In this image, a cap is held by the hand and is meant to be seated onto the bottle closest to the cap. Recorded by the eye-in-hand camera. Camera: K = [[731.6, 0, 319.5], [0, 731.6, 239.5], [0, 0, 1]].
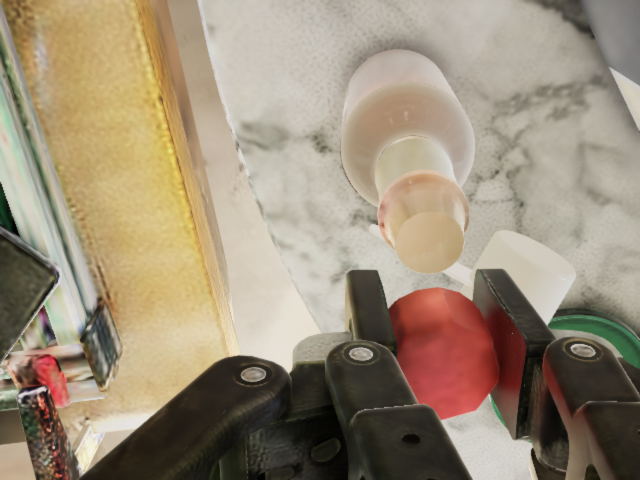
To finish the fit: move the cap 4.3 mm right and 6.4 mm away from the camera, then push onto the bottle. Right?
No. That move goes the wrong way. Swing the cap's back end 4° left and 5° toward the camera, pivoting on its leading end. Shift the cap 4.3 mm right and 6.4 mm toward the camera. Then guide it straight on.
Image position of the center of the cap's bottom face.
(430, 335)
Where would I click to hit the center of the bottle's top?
(429, 243)
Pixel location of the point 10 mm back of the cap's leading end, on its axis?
(438, 362)
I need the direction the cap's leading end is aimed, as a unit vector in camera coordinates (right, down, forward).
[-0.04, -0.45, 0.89]
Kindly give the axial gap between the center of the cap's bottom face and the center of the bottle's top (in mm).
34.9
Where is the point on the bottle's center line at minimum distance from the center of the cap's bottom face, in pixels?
(444, 306)
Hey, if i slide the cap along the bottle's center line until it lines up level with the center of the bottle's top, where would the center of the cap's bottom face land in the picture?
(418, 268)
